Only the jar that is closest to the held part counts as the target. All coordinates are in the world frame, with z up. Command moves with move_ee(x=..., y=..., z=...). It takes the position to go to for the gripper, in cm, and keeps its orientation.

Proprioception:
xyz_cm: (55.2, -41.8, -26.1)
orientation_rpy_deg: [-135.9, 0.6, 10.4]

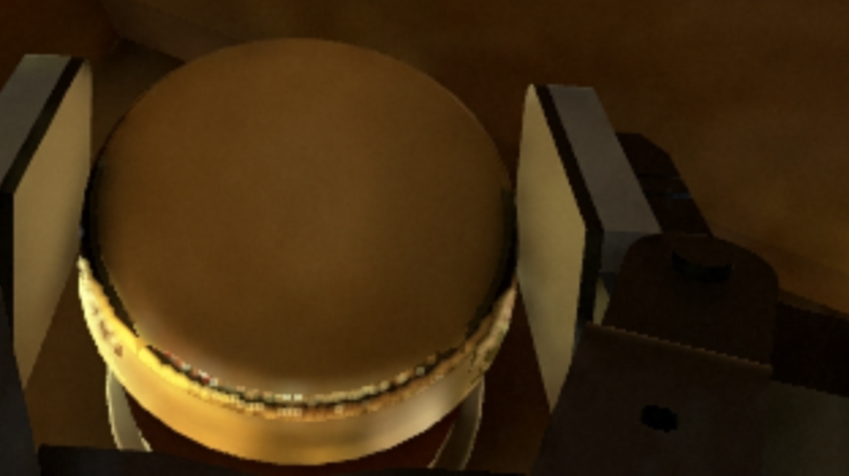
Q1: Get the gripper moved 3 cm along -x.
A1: move_ee(x=52.2, y=-41.8, z=-26.1)
